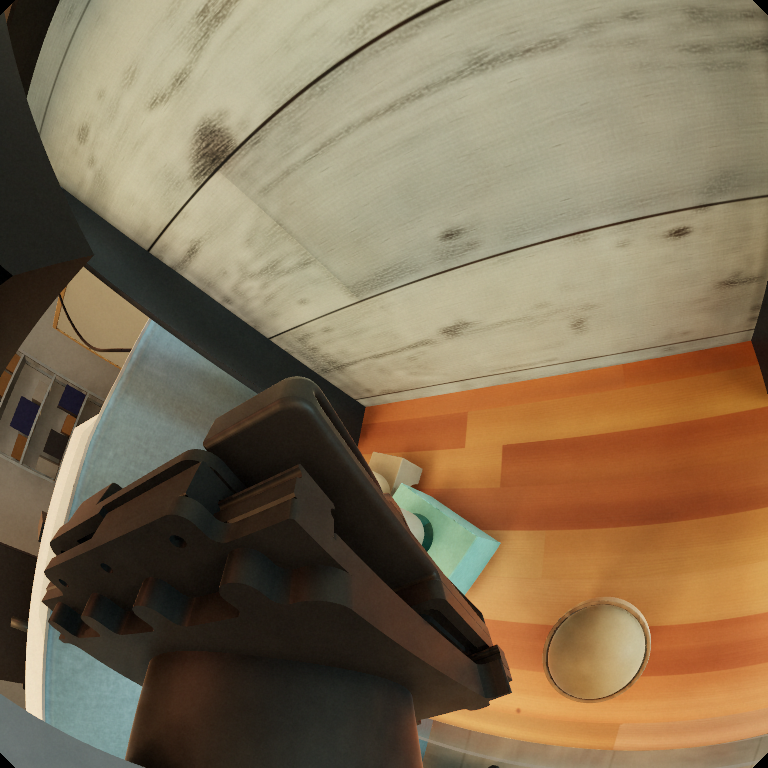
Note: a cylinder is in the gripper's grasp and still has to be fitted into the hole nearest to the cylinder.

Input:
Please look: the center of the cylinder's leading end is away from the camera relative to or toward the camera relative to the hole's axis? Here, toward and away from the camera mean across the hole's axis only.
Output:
away
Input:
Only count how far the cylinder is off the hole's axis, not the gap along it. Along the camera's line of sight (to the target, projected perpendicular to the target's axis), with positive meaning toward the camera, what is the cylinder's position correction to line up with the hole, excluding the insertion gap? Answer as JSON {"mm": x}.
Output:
{"mm": 2.8}
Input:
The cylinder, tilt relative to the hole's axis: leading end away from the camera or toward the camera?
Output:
away
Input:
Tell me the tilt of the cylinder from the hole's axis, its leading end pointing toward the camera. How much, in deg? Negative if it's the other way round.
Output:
-15
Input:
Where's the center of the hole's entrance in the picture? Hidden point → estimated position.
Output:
[411, 536]
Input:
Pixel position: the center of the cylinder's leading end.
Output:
[400, 534]
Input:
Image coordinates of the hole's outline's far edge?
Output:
[392, 531]
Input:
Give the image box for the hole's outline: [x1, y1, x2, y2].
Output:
[391, 513, 433, 560]
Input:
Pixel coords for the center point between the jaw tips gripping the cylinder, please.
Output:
[360, 513]
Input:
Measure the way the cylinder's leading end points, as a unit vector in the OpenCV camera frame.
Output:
[0.35, 0.46, 0.82]
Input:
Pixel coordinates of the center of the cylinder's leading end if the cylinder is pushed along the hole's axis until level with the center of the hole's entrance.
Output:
[407, 536]
